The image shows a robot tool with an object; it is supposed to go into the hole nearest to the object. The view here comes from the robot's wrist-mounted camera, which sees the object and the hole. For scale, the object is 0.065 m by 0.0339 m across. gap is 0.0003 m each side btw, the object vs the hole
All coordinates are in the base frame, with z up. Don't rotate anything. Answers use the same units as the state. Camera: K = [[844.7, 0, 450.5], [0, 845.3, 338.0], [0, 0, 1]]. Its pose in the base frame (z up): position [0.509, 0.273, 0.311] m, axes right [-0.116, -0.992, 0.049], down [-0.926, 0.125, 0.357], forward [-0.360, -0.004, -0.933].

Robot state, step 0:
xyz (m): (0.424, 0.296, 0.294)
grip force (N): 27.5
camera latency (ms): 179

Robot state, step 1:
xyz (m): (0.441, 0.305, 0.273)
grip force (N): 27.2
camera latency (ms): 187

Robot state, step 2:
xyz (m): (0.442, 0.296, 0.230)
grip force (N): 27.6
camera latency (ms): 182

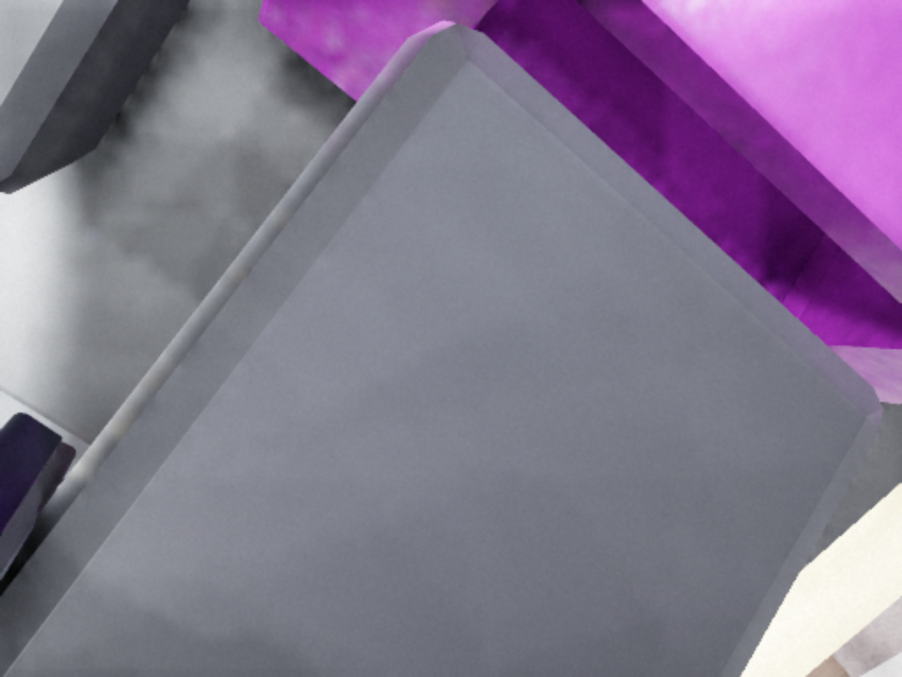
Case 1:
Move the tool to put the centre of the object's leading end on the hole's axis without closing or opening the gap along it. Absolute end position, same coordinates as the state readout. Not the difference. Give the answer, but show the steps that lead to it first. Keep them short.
Now at (0.442, 0.296, 0.230)
Move by (-0.006, -0.002, -0.006)
x: 0.442 - 0.006 = 0.436
y: 0.296 - 0.002 = 0.294
z: 0.230 - 0.006 = 0.224
Final answer: (0.436, 0.294, 0.224)
